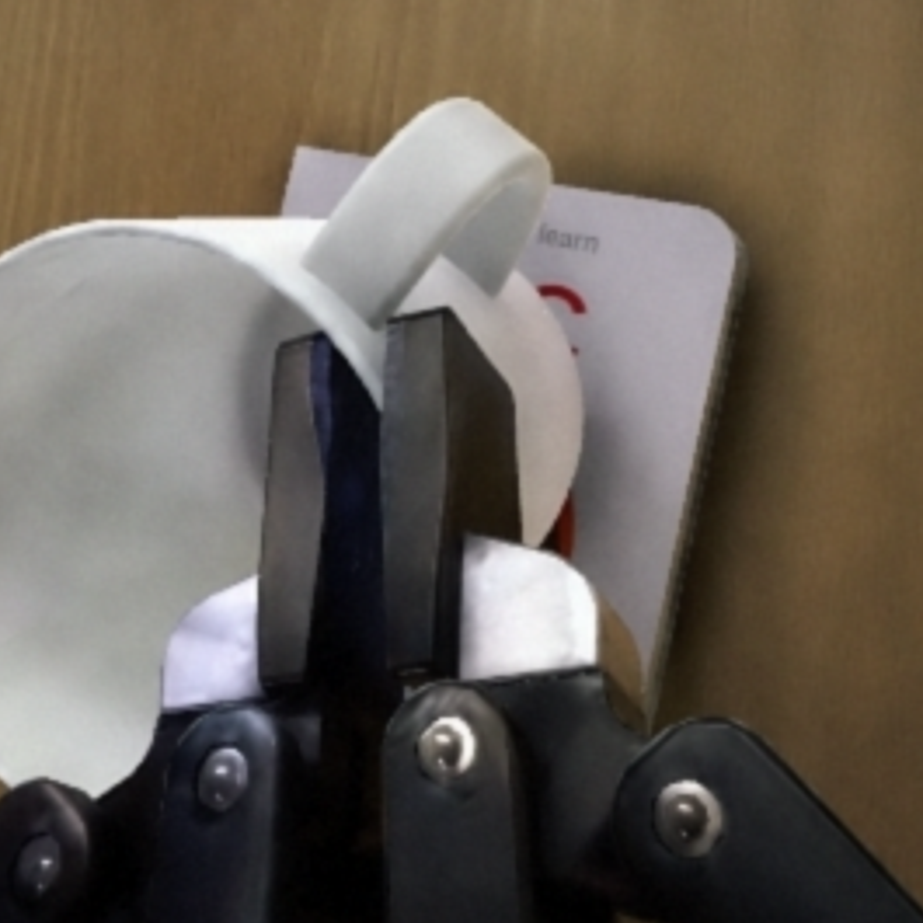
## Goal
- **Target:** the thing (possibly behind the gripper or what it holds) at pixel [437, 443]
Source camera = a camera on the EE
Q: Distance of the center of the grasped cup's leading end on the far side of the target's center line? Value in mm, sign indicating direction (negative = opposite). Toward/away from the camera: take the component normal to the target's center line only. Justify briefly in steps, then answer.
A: Leading end at [406, 404], target at [437, 443]
Gap along the axis ≈ 11.6 mm
Pushed straight on, it lands at [432, 409]
Its miss has a component of 8.6 px to the far side
Scale that way ≈ 5.05 px/mm
Offset = 8.6 / 5.05 = 1.7 mm
Final answer: 1.7
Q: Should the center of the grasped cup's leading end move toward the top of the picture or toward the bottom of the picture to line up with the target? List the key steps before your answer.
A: Leading end at [406, 404], target at [437, 443]
Gap along the axis ≈ 11.6 mm
Pushed straight on, it lands at [432, 409]
Its miss has a component of 33.4 px toward the top of the picture
Scale that way ≈ 5.56 px/mm
Offset = 33.4 / 5.56 = 6.0 mm
Final answer: Down
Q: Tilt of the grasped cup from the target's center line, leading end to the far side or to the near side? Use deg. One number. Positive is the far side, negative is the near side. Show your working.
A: Leading end at [406, 404]
50 mm back along its center line: [275, 474]
If it were straight, that would be at [252, 381]
The difference has a component of 28.3 px to the near side
At about 6.22 px/mm, that's 28.3 / 6.22 = 4.5 mm
Its tail end leans asin(4.5 / 50) = 5° that way, so its leading end points to the far side
Final answer: 5
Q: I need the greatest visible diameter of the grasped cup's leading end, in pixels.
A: 365 px
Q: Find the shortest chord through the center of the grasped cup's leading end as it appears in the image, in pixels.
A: 329 px
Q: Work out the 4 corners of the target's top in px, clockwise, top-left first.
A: [294, 143], [747, 211], [619, 822], [173, 640]
